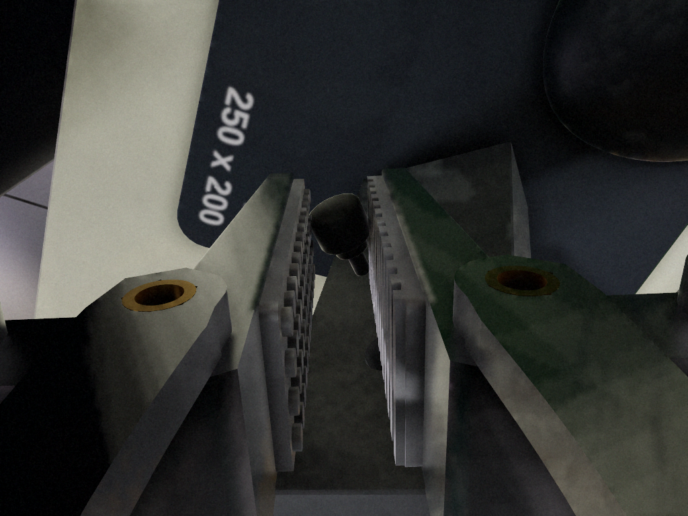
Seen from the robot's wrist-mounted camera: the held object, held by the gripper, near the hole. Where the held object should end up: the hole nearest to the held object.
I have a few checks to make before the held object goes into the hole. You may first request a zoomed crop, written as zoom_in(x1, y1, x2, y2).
zoom_in(280, 200, 510, 430)
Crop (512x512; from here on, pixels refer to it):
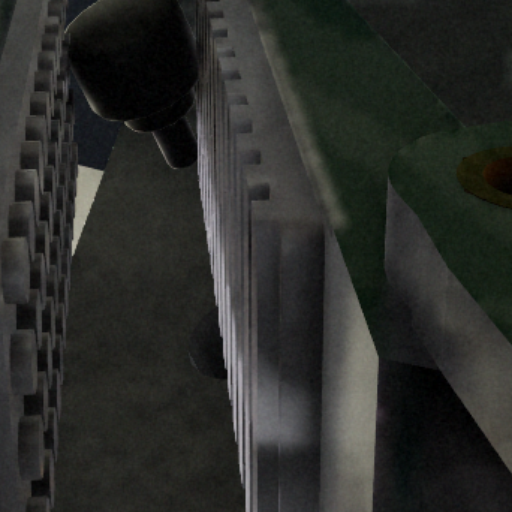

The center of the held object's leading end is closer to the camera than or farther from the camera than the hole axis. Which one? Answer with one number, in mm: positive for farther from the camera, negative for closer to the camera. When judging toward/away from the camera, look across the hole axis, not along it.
-2.9

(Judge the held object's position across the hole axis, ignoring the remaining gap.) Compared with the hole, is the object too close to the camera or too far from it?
Too close

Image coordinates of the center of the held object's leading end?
[185, 158]

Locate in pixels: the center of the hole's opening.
[240, 335]

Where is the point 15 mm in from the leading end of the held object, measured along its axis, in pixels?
[121, 29]

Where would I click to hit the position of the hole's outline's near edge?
[257, 371]

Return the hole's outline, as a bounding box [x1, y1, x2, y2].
[187, 294, 294, 378]

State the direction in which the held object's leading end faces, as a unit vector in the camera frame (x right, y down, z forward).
[0.39, 0.76, 0.53]

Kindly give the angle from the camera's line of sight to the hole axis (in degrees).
48.1°

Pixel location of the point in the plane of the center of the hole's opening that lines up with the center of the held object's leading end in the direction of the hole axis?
[273, 340]
